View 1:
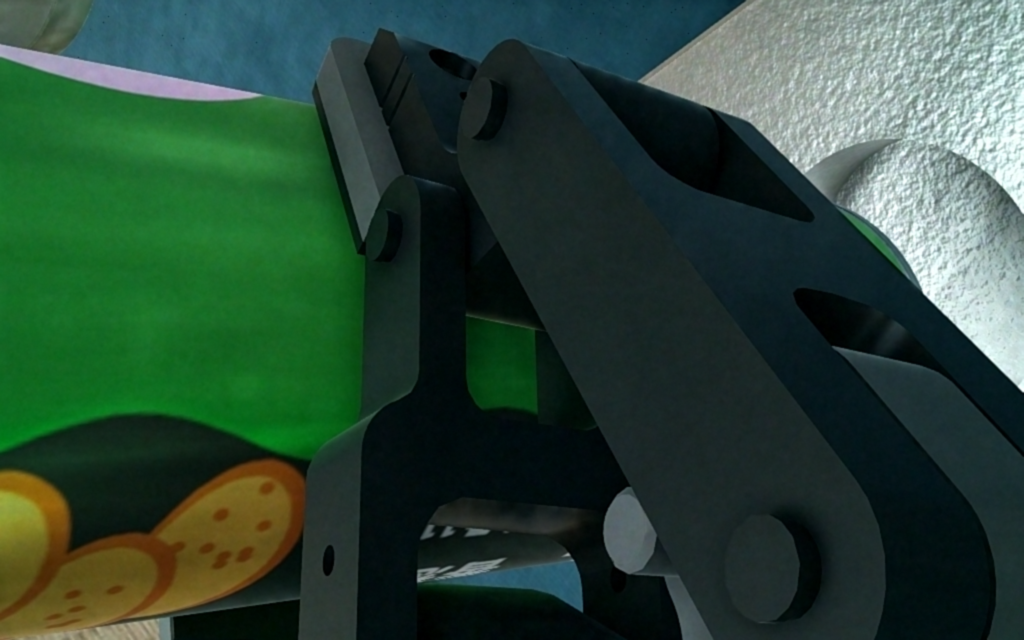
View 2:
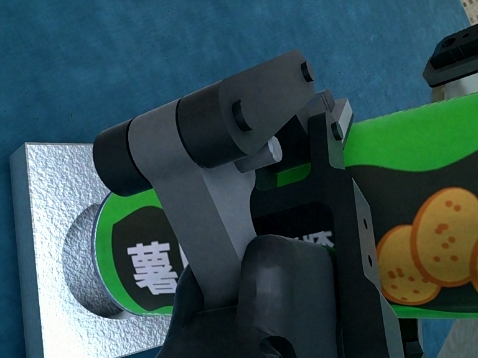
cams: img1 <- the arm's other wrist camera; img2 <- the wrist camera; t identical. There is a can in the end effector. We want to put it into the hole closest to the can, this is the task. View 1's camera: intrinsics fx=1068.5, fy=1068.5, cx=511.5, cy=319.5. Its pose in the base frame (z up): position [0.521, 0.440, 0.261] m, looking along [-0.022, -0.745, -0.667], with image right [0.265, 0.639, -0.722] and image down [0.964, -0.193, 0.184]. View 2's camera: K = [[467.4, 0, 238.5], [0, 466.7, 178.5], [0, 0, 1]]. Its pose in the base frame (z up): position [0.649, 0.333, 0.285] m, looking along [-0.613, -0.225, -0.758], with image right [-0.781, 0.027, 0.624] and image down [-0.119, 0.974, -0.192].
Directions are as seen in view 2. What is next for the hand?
Swing the can's tail end 13° toward the viewer, pivoting on its leading end. Shift the can 3.7 mm toward the bottom of the picture and 6.5 mm away from the viewer. Then push it straight in.
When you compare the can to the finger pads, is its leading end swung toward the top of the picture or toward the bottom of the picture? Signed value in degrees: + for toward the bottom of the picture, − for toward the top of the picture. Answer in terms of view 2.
-1
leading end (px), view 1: [781, 362]
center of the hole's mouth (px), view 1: [890, 290]
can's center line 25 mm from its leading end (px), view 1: [700, 360]
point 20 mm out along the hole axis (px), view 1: [845, 305]
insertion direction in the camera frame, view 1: [0.72, -0.18, 0.67]
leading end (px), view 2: [149, 244]
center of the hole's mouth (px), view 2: [123, 256]
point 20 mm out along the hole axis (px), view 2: [139, 254]
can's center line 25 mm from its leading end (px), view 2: [186, 240]
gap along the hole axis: 44.6 mm
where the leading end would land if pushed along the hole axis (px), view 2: [111, 251]
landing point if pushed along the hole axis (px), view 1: [888, 322]
